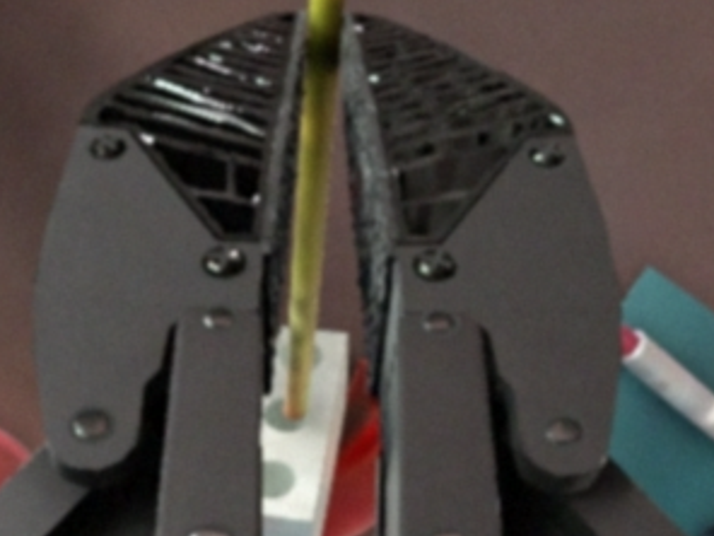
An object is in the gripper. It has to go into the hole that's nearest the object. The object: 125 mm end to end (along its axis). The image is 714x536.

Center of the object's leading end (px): (296, 411)
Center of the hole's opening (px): (287, 414)
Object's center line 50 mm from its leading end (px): (307, 277)
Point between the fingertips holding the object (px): (323, 33)
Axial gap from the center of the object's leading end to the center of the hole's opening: 1.7 mm
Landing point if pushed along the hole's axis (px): (296, 415)

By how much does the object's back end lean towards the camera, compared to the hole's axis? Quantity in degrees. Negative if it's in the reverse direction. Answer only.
2

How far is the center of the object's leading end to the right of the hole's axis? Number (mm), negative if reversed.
2.3

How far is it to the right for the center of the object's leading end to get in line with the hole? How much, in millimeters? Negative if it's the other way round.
-2.3
